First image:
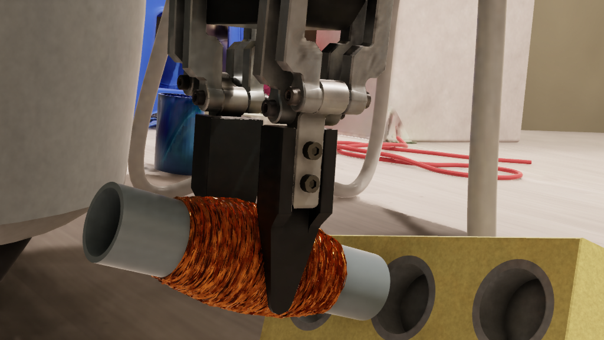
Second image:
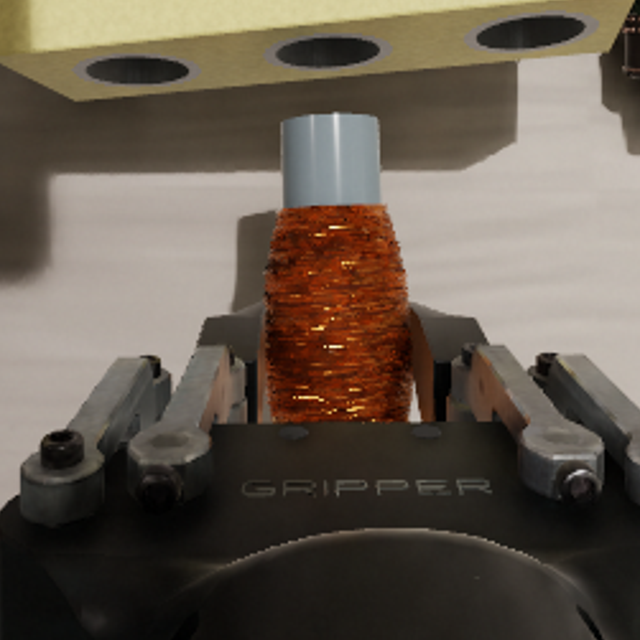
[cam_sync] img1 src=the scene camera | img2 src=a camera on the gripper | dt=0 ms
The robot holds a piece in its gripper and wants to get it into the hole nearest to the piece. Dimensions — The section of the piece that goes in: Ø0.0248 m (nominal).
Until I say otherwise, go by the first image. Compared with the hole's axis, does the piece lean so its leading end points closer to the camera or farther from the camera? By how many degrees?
Closer, 1°

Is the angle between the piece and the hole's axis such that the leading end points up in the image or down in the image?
Up

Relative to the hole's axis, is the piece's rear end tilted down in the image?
Yes
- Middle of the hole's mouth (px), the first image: (401, 298)
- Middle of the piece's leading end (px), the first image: (366, 286)
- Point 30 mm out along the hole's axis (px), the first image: (344, 279)
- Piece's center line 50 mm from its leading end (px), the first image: (257, 260)
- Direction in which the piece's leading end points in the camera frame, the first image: [0.77, 0.25, 0.58]
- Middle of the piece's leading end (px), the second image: (329, 121)
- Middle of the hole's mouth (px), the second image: (328, 53)
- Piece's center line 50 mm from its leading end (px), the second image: (336, 323)
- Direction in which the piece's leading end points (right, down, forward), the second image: [-0.04, -0.98, 0.18]
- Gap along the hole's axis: 18.2 mm
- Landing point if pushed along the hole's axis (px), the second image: (325, 53)
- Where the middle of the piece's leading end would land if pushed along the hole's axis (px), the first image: (400, 298)

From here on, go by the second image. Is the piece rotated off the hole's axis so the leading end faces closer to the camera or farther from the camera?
Closer

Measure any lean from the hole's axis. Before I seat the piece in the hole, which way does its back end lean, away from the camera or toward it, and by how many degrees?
Away from the camera, by 4 degrees.
